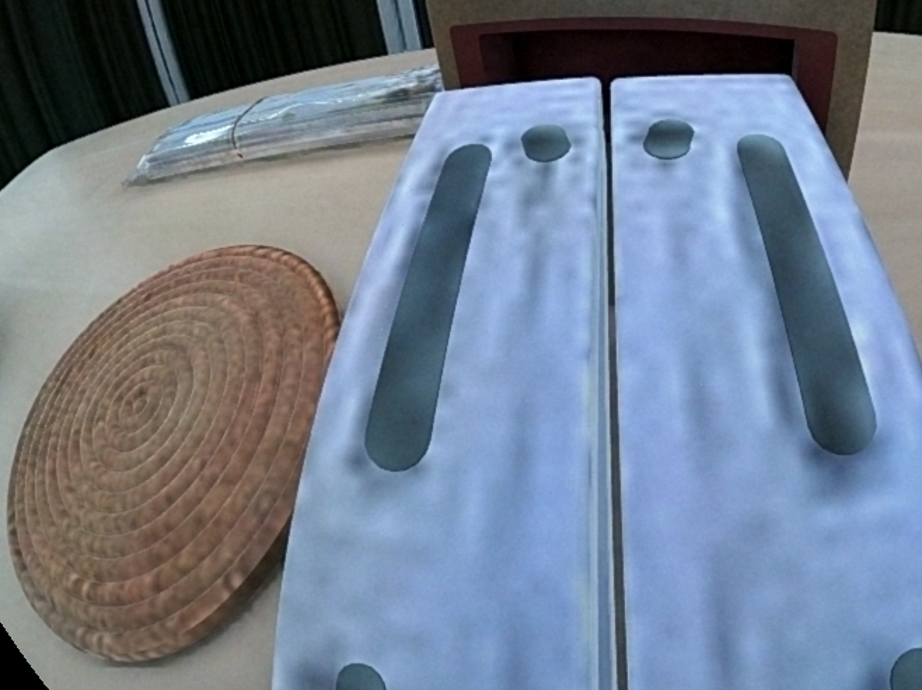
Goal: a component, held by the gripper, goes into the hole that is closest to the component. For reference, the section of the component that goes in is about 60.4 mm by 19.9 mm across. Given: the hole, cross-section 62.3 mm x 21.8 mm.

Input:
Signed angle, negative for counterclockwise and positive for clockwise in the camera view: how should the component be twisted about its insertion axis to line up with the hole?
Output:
-2.6°

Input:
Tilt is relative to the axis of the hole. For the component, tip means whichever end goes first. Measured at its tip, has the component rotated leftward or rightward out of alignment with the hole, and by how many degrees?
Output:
Leftward, 16.0°

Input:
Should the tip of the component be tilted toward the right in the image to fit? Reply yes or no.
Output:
yes

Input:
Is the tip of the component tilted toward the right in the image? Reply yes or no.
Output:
no

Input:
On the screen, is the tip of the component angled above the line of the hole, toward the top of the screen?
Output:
Yes

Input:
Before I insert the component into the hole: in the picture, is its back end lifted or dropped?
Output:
Dropped

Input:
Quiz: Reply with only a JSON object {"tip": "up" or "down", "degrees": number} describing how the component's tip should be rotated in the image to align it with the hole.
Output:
{"tip": "down", "degrees": 8.5}

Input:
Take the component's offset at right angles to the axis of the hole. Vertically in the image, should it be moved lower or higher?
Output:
Higher

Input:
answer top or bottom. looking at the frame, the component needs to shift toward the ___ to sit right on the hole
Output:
top

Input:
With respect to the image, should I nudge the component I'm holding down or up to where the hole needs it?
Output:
up
